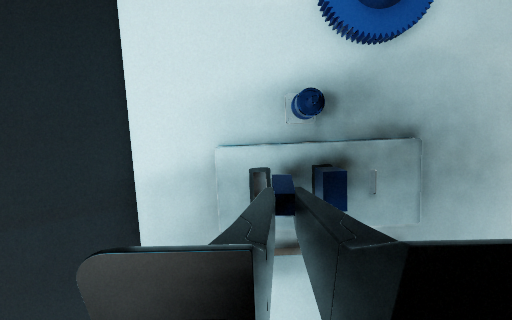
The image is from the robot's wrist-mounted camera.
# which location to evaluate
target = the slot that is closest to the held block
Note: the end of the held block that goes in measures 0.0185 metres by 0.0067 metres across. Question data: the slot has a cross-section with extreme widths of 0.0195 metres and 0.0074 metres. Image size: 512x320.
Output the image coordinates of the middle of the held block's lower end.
(279, 190)
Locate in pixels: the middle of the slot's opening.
(260, 188)
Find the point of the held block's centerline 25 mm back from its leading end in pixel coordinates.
(284, 204)
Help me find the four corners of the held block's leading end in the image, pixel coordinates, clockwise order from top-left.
(273, 174), (285, 173), (285, 207), (273, 207)
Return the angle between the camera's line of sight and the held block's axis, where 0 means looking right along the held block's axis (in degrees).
14°
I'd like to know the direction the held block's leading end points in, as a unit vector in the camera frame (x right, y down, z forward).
[0.01, -0.10, 1.00]
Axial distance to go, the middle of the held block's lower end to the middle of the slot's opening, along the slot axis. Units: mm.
Unclear from nearly end-on: about 0 to 13 mm. A side view would settle it.
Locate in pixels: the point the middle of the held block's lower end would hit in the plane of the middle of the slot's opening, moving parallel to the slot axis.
(278, 188)
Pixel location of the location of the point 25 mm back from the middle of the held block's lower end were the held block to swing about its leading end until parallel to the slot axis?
(285, 204)
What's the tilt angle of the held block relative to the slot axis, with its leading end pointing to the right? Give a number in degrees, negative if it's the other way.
1
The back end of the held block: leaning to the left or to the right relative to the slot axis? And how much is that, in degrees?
left, 1°
